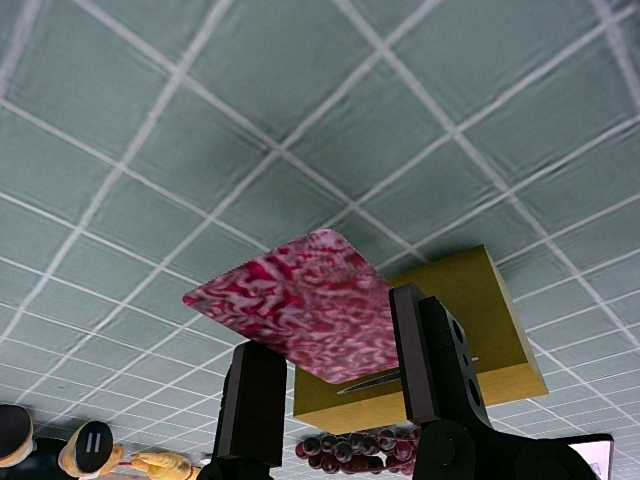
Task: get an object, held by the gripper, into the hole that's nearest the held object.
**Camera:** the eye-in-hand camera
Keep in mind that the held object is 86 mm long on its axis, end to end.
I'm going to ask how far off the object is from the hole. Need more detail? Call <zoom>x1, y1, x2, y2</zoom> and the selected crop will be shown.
<zoom>220, 110, 590, 480</zoom>
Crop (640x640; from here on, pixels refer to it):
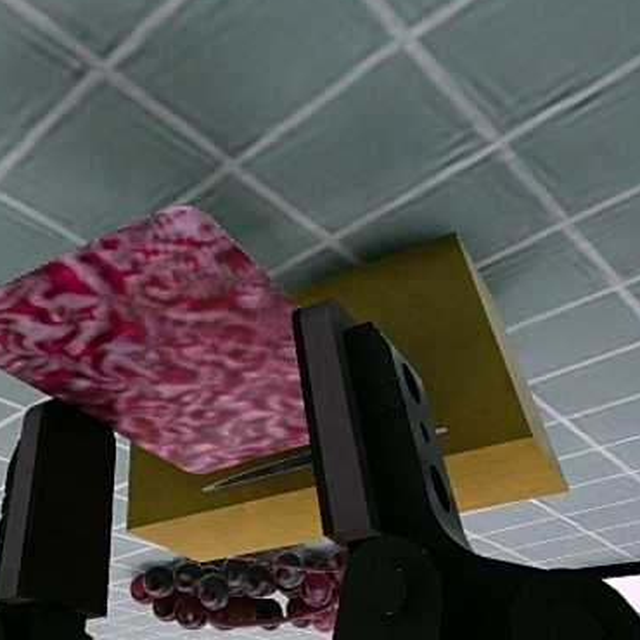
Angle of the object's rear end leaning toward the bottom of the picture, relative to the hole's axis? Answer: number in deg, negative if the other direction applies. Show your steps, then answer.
Leading end at (295, 448)
50 mm back along its center line: (174, 362)
If it were straight, that would be at (176, 360)
The difference has a component of 2.2 px toward the bottom of the picture
At about 5.28 px/mm, that's 2.2 / 5.28 = 0.4 mm
Its rear end leans asin(0.4 / 50) = 0° that way
Answer: 0
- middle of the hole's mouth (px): (313, 457)
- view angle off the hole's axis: 31°
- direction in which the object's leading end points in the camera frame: [0.58, 0.54, 0.61]
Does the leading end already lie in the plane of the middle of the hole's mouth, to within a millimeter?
no
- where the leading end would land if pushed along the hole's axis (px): (312, 460)
